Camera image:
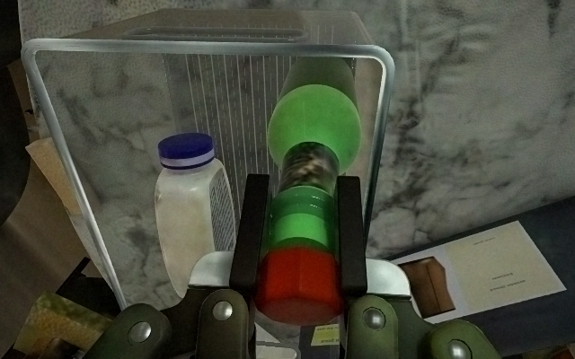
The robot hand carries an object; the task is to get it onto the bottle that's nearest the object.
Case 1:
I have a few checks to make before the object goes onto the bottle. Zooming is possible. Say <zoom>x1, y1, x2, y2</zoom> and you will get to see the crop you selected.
<zoom>230, 190, 380, 340</zoom>
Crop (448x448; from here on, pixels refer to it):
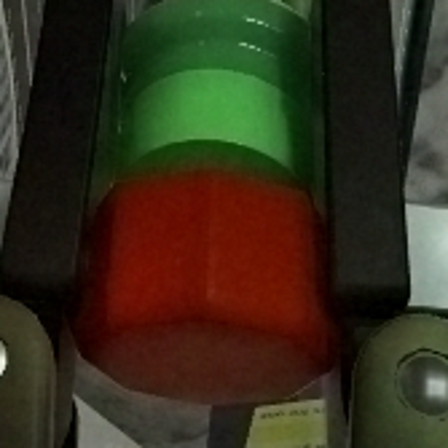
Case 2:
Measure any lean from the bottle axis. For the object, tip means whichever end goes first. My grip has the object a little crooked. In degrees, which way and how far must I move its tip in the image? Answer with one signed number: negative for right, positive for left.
-4°
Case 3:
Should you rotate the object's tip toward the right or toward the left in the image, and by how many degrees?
Toward the right, 4°
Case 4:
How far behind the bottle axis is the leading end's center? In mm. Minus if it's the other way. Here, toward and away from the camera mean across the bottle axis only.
-2.7
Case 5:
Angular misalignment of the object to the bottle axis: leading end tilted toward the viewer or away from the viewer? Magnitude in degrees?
toward, 17°
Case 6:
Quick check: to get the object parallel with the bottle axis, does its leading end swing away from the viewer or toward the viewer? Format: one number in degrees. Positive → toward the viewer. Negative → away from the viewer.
-17
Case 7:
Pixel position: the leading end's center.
[209, 229]
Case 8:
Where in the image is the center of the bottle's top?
[211, 219]
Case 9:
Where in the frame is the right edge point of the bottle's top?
[318, 232]
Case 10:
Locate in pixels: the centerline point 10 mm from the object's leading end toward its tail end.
[206, 328]
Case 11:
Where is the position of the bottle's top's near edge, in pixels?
[220, 139]
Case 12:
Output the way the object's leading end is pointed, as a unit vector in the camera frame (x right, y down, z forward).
[0.06, -0.76, 0.65]
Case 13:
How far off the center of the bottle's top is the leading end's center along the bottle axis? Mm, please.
4.0 mm
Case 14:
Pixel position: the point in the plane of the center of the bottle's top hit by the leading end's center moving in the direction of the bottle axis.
[212, 200]
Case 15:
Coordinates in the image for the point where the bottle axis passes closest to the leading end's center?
[208, 248]
